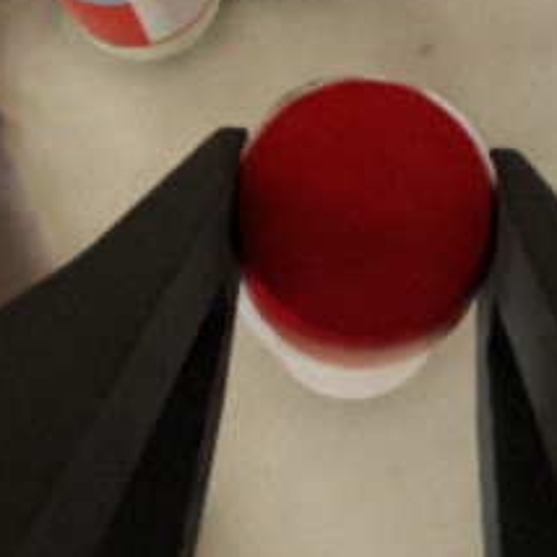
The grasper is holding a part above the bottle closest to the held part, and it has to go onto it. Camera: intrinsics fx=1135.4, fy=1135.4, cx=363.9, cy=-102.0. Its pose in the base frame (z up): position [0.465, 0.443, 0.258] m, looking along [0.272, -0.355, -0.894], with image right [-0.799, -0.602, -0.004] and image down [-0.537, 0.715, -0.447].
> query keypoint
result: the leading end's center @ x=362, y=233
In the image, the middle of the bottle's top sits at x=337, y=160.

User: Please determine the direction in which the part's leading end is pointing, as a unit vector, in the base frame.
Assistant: [0.01, 0.02, -1.00]

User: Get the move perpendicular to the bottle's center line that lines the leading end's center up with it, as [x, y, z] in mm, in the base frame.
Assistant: [10.1, -8.2, 0.0]

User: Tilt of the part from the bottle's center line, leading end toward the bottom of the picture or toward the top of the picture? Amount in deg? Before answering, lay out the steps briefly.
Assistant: Leading end at x=362, y=233
10 mm back along its center line: x=364, y=213
If it were straight, that would be at x=362, y=213
The difference has a component of 0.5 px toward the top of the picture
At about 11.12 px/mm, that's 0.5 / 11.12 = 0.0 mm
Its tail end leans asin(0.0 / 10) = 0° that way
=> 0°

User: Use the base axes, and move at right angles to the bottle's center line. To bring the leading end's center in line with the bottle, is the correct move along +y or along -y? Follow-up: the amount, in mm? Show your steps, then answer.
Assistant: Move right ≈ -3.1 mm, along [-0.80, -0.60, 0.00]
Move toward the bottom of the picture ≈ -12.7 mm, along [-0.60, 0.80, 0.00]
y: -3.1 × -0.6 + -12.7 × 0.8 = -8.3 mm
=> 8.3 mm -y

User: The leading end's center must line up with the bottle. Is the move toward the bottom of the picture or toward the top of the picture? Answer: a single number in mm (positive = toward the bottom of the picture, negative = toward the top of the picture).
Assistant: -12.7

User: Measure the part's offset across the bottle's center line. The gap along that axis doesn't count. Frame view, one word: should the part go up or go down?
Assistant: up

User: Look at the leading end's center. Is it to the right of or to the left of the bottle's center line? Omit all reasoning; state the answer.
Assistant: Right

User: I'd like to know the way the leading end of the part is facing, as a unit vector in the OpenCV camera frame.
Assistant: [-0.02, 0.45, 0.89]

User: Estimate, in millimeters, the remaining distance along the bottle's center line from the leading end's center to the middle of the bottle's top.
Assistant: Can't tell exactly from nearly end-on: roughly 18 to 33 mm. A look from the side would settle it.

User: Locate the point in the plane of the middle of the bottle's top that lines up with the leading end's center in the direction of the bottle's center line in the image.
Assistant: x=363, y=268
